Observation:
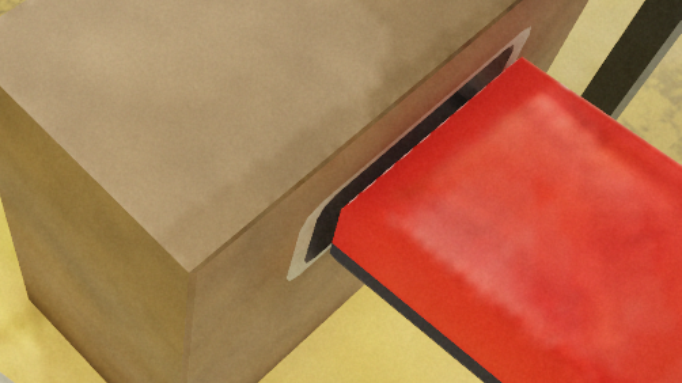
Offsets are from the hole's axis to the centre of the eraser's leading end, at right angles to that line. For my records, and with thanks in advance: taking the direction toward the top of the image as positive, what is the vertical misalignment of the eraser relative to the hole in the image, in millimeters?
+2.0 mm
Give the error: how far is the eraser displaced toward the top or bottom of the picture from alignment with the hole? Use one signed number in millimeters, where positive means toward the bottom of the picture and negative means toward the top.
-2.0 mm
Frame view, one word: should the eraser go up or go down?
down
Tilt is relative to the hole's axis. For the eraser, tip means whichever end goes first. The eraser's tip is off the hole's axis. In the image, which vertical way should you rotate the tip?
Up
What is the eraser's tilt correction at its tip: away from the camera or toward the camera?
The tip needs 3° toward the camera.
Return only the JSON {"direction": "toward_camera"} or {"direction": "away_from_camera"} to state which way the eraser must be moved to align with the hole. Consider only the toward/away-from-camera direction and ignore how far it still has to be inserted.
{"direction": "toward_camera"}
